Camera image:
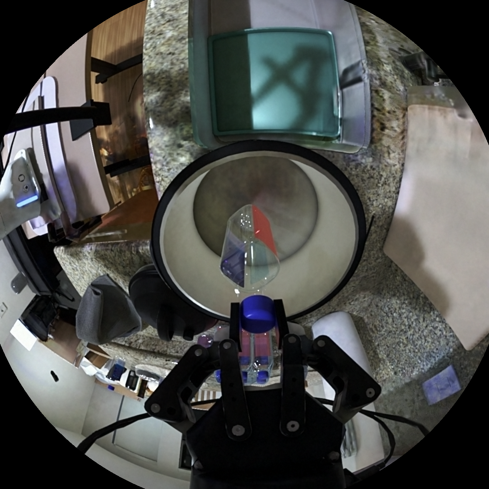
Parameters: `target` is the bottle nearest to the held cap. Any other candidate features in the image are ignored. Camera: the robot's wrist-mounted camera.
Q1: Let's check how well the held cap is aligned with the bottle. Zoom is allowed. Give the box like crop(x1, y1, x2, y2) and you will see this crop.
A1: crop(200, 250, 300, 350)
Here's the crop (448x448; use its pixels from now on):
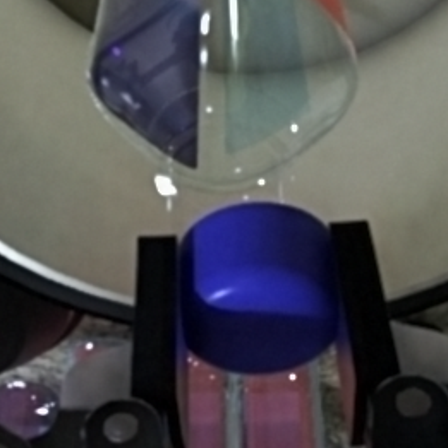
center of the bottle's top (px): [226, 220]
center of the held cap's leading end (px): [257, 257]
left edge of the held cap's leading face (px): [177, 260]
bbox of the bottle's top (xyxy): [167, 180, 285, 255]
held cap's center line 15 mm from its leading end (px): [259, 316]
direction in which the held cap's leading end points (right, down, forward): [0.02, -0.46, 0.89]
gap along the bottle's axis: 16.7 mm
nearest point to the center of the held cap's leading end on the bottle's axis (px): [227, 281]
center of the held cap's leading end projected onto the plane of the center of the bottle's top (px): [253, 195]

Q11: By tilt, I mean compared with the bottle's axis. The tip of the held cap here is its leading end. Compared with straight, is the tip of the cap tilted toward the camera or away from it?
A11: The tip is tilted 6° away from the camera.

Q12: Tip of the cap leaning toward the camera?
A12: No

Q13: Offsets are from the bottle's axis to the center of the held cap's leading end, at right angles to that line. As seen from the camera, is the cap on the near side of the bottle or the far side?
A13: near

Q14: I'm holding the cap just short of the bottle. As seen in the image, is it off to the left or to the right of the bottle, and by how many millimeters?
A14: To the right, 6.0 mm
